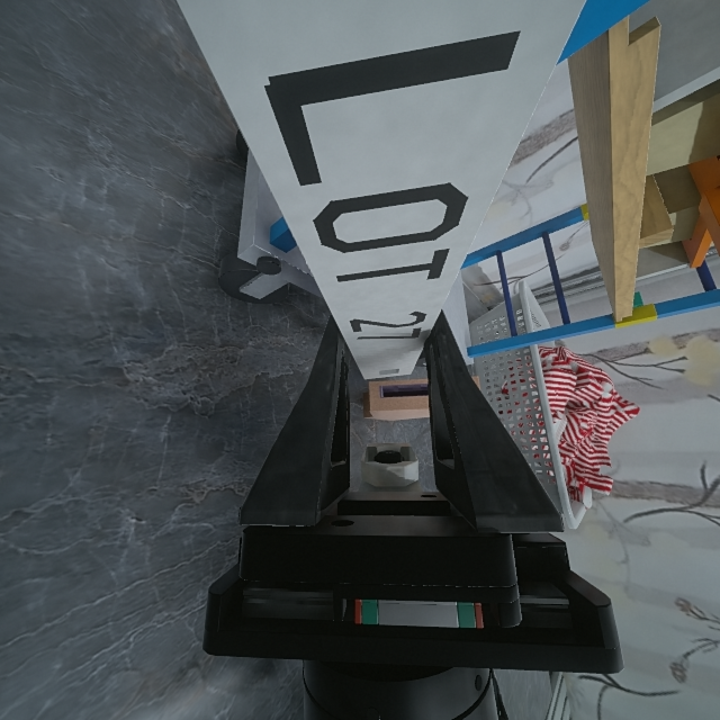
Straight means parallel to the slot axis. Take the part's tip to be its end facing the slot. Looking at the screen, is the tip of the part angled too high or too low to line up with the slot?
Too high
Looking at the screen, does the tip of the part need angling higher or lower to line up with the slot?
Lower
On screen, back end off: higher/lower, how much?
Lower, 5°
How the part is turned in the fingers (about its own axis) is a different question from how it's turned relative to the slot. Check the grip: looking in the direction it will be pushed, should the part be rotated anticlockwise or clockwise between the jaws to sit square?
It should be rotated clockwise between the jaws.
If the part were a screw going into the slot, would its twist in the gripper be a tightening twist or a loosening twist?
It would be a loosening twist of 5 degrees.
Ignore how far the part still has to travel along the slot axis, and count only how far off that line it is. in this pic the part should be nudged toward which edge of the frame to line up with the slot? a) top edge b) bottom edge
b
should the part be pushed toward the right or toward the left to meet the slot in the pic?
toward the right
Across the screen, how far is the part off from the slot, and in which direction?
14 mm to the left
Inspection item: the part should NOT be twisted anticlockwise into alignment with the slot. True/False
True
